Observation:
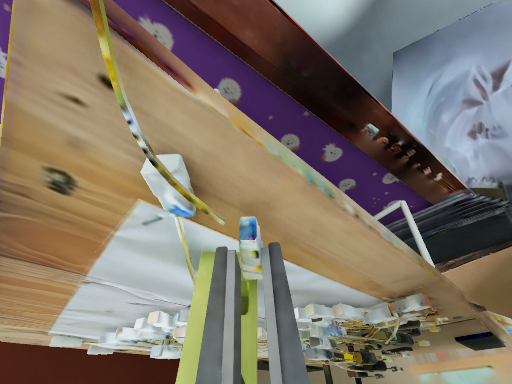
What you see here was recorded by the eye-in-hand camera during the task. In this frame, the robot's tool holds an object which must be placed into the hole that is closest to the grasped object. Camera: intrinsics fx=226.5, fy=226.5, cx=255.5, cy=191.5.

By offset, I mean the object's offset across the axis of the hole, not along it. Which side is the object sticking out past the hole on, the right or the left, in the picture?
right

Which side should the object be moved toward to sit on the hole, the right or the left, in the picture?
left

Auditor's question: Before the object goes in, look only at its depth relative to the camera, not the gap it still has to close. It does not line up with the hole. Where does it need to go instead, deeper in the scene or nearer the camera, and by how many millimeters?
Nearer the camera, 4 mm

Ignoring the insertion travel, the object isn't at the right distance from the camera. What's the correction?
Bring it closer to the camera.

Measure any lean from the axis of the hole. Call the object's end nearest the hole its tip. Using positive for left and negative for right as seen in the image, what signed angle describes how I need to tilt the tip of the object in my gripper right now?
3°

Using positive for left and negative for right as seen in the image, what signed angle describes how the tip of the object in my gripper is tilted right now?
-3°
